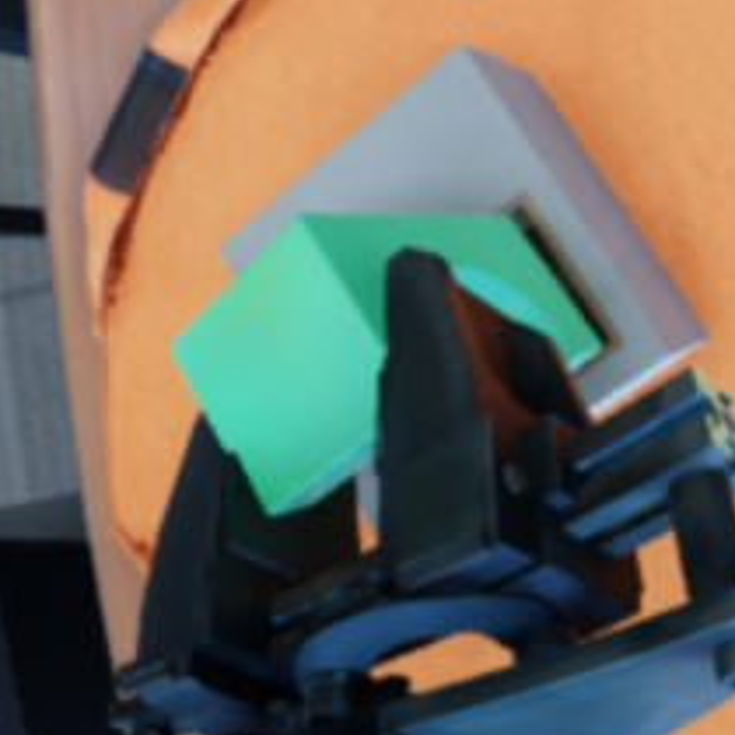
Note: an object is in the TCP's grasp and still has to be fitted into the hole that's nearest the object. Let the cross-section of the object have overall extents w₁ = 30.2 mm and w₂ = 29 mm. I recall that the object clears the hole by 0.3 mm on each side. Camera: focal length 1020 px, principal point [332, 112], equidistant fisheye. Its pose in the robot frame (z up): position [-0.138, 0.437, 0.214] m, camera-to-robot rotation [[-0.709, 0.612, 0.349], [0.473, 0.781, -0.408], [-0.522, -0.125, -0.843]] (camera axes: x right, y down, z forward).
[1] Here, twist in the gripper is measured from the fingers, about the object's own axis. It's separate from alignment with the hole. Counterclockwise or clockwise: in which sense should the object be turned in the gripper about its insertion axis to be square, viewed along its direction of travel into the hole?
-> Clockwise
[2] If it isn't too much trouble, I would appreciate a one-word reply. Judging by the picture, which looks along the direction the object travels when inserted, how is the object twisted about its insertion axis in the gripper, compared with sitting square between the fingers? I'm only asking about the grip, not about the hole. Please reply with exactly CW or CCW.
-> CCW
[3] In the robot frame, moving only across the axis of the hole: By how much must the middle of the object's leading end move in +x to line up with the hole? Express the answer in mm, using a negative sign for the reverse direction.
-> -0.4
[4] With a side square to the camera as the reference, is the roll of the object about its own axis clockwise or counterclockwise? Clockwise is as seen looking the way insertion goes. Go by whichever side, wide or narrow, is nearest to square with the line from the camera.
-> counterclockwise
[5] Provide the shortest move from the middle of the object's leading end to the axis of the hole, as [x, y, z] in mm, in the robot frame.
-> [-0.4, -2.0, 0.0]
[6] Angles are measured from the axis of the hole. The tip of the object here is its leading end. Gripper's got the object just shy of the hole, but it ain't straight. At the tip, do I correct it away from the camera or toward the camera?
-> Away
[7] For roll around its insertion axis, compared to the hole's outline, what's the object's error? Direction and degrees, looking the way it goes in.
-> Counterclockwise 4°
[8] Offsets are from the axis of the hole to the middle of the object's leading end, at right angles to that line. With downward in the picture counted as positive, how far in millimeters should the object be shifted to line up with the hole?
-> -1.9 mm
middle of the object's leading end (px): [495, 331]
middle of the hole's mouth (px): [499, 319]
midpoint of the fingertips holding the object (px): [371, 341]
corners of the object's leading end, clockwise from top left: [396, 315], [509, 214], [604, 346], [480, 443]
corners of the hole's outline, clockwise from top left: [396, 298], [522, 203], [611, 341], [475, 431]
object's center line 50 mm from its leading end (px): [325, 363]
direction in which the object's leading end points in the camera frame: [0.59, 0.09, 0.80]
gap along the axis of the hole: 3.9 mm
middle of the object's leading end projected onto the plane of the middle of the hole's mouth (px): [503, 329]
